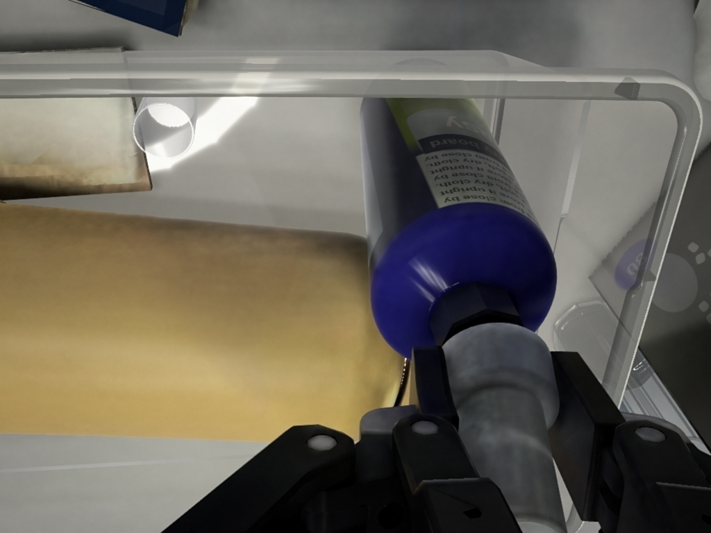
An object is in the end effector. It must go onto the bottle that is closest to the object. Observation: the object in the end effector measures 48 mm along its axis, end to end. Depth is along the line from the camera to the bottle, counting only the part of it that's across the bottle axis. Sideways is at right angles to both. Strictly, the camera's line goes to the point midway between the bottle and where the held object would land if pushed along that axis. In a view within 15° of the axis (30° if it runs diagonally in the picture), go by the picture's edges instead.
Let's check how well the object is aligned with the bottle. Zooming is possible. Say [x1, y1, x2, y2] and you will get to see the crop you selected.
[330, 213, 650, 533]
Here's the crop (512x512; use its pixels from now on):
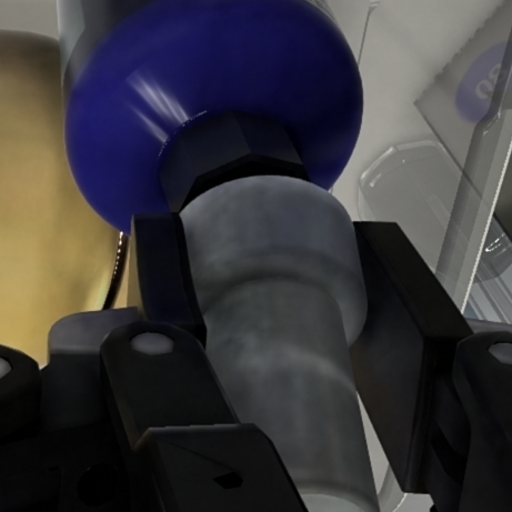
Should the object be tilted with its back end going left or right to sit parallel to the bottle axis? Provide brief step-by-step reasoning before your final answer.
Leading end at (259,244)
30 mm back along its center line: (291,409)
If it were straight, that would be at (323,396)
The difference has a component of 34.5 px left
At about 7.86 px/mm, that's 34.5 / 7.86 = 4.4 mm
Its back end leans asin(4.4 / 30) = 8° that way, so its leading end points right
=> right
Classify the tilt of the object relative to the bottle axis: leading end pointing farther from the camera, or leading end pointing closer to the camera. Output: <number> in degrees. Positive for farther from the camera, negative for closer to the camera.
-1
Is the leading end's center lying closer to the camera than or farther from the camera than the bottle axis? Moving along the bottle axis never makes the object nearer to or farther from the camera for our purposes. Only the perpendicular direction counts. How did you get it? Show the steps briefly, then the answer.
Leading end at (259,244), bottle at (247,213)
Gap along the axis ≈ 4.7 mm
Pushed straight on, it lands at (250,224)
Its miss has a component of 11.3 px farther from the camera
Scale that way ≈ 4.91 px/mm
Offset = 11.3 / 4.91 = 2.3 mm
=> farther
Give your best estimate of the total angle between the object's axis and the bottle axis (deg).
8
